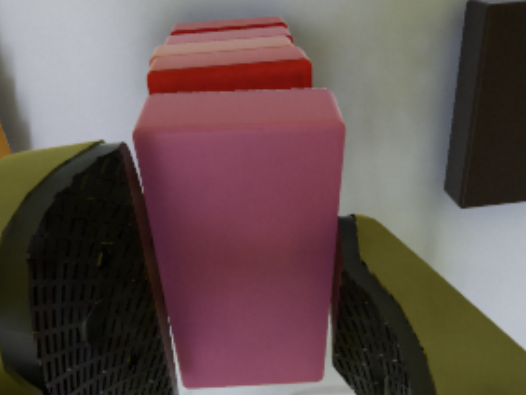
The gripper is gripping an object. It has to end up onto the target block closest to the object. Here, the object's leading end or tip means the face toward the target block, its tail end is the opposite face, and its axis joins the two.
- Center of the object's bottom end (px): (246, 236)
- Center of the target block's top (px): (243, 213)
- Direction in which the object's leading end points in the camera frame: [-0.05, -0.59, 0.81]

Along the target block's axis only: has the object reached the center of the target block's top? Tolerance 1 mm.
No
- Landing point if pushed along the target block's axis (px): (244, 216)

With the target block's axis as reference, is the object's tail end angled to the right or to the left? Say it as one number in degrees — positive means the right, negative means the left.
-3.5

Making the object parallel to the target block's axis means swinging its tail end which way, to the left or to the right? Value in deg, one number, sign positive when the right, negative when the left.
3.5

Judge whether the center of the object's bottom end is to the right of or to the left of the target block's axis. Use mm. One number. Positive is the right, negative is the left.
0.2

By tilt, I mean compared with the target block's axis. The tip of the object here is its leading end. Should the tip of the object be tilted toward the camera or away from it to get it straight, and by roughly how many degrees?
Away from the camera, 7.1°

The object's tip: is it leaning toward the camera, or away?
toward

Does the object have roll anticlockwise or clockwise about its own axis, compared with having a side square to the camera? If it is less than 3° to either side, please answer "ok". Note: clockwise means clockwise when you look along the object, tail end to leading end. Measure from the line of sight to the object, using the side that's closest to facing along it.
ok

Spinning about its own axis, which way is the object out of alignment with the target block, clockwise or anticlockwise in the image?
It's out clockwise.

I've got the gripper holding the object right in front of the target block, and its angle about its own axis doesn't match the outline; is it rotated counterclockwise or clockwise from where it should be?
It's rotated 1.8° clockwise from where it should be.
